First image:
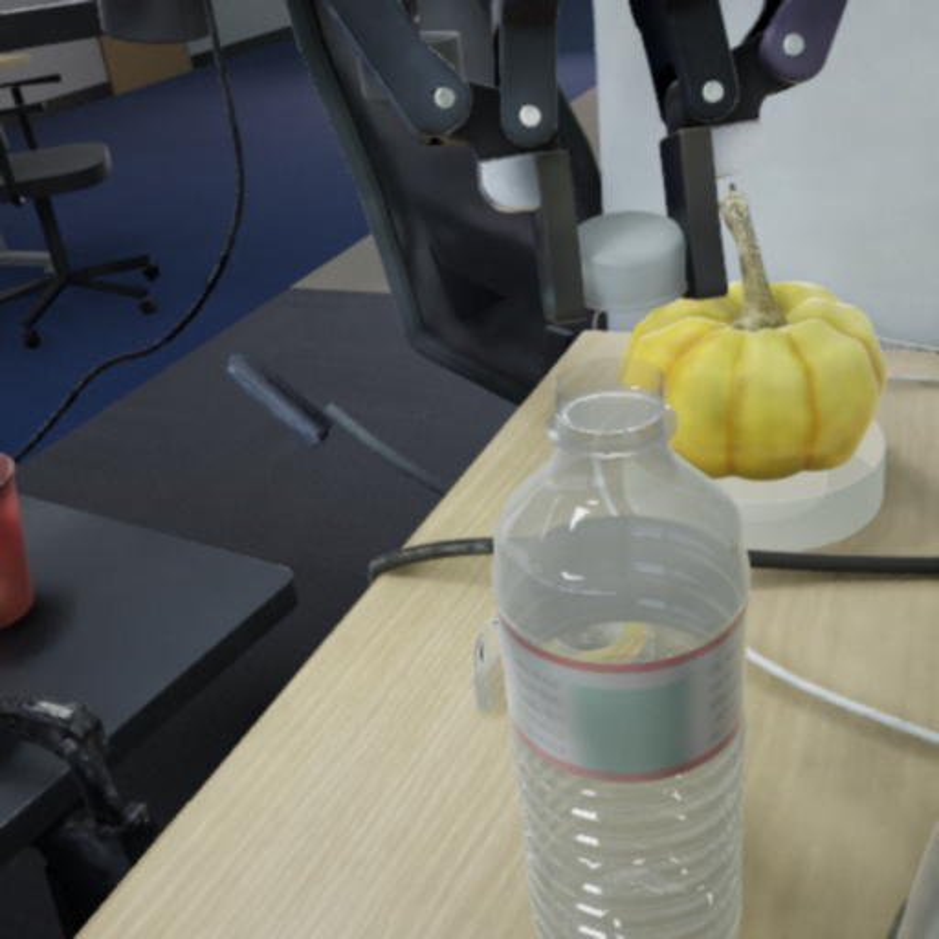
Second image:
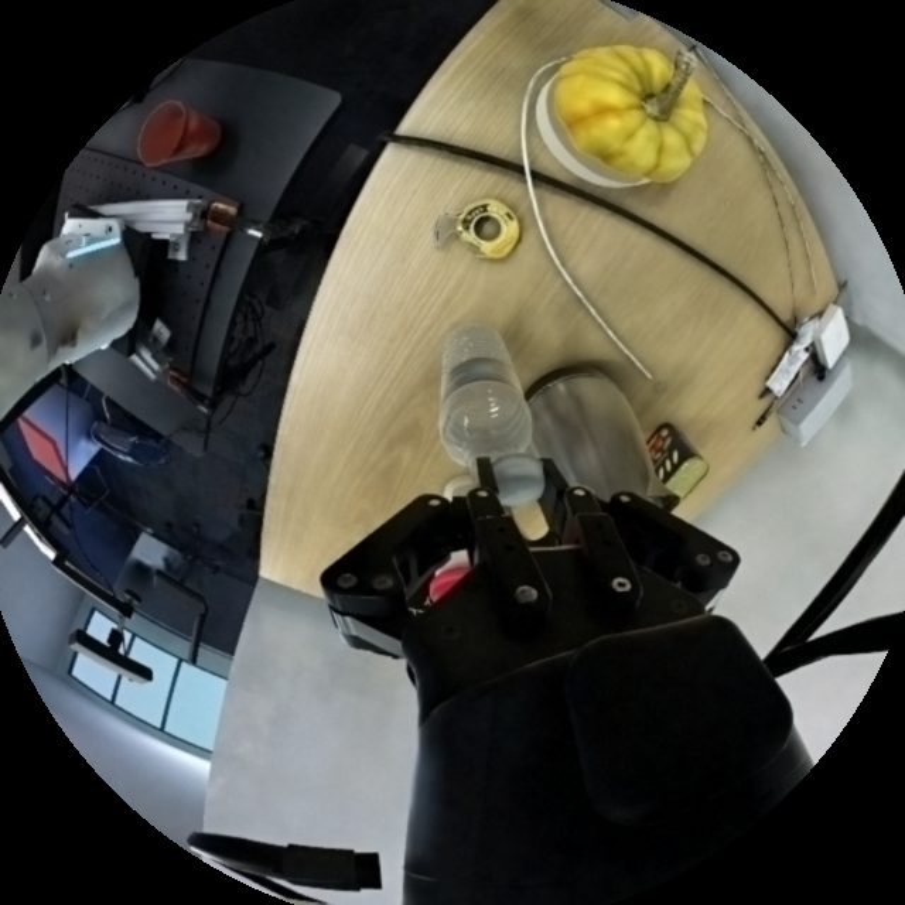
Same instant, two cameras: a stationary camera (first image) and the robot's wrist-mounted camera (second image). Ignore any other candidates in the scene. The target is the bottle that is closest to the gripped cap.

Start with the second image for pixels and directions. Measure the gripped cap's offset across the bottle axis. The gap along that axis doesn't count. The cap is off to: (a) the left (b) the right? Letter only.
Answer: b
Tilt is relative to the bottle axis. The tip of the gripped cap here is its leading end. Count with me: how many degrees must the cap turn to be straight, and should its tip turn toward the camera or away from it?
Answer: 8 degrees, away from the camera.
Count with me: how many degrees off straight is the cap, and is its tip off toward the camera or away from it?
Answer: 8 degrees, toward the camera.
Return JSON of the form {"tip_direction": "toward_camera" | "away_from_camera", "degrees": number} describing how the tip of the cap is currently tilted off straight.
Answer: {"tip_direction": "toward_camera", "degrees": 8}
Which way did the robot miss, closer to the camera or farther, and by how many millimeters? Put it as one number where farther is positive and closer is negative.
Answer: -15.8 mm
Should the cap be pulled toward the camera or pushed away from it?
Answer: pushed
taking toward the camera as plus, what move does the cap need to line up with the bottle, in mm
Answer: -15.8 mm
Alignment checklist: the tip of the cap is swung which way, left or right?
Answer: right
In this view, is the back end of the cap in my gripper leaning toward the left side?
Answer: Yes
